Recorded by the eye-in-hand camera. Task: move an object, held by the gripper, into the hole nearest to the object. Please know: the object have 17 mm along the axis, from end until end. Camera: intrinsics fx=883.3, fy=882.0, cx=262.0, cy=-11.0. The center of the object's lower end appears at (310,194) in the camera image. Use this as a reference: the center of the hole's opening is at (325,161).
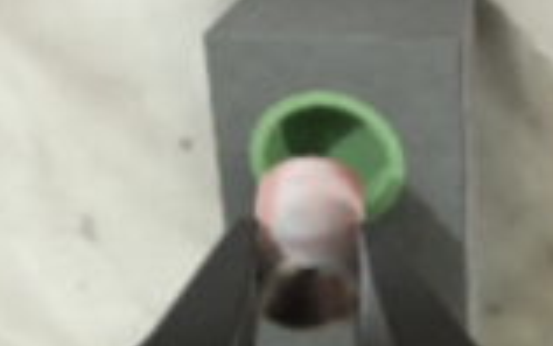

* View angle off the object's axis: 45.5°
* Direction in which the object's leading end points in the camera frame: [0.05, -0.54, 0.84]
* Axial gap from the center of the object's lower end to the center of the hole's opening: 9.7 mm
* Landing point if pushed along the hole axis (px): (325,160)
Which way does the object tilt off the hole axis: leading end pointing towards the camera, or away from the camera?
Towards
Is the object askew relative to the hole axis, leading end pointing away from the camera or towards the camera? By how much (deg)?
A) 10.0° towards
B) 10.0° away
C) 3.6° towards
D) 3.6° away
A
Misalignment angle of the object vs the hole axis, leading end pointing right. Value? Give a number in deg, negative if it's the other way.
-17.0
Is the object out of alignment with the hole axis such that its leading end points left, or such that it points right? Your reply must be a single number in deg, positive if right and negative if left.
-17.0
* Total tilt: 19.6°
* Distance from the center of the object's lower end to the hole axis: 0.2 mm
